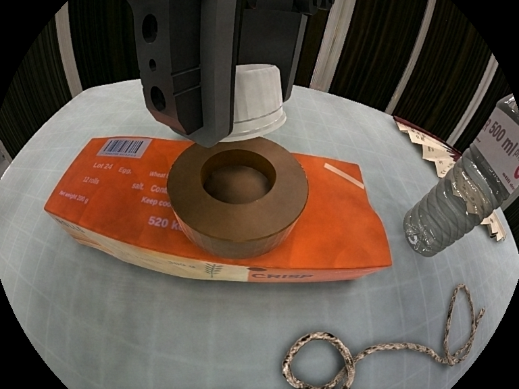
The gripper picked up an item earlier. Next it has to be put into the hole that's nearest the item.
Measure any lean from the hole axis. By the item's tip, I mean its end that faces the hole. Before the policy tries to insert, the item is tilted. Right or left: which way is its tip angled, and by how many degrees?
Right, 11 degrees
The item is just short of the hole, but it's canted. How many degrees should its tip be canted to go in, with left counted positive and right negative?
+11°
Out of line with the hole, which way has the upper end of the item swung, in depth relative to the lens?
Away from the lens
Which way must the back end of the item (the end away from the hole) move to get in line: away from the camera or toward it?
Toward it
